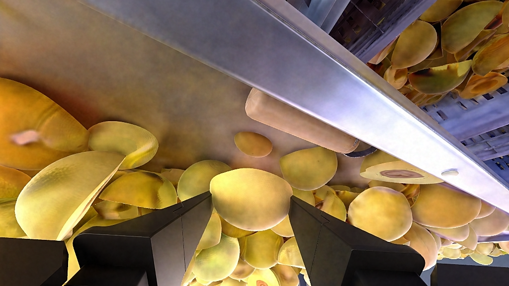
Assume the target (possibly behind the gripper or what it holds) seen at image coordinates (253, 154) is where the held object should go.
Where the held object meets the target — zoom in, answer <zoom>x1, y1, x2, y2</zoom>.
<zoom>190, 110, 340, 260</zoom>
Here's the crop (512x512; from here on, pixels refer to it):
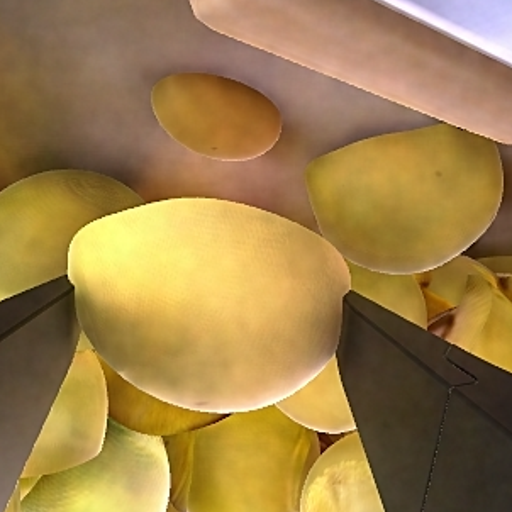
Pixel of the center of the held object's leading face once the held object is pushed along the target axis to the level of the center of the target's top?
[213, 155]
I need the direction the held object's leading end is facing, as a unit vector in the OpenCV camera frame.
[0.01, -0.72, 0.69]
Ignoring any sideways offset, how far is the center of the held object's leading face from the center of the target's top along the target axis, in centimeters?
3.38 cm
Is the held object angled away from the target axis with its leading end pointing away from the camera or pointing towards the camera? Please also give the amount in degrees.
8° away
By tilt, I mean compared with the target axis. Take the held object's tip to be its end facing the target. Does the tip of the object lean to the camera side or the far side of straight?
It leans to the far side, by 8°.
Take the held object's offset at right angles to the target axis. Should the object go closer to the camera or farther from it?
Closer
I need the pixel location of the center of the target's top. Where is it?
[216, 149]
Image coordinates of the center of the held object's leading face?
[212, 275]
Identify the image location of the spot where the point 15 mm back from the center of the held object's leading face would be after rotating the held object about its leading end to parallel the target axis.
[212, 340]
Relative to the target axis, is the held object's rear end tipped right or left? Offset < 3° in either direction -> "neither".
neither
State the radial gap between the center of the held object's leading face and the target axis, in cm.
0.33
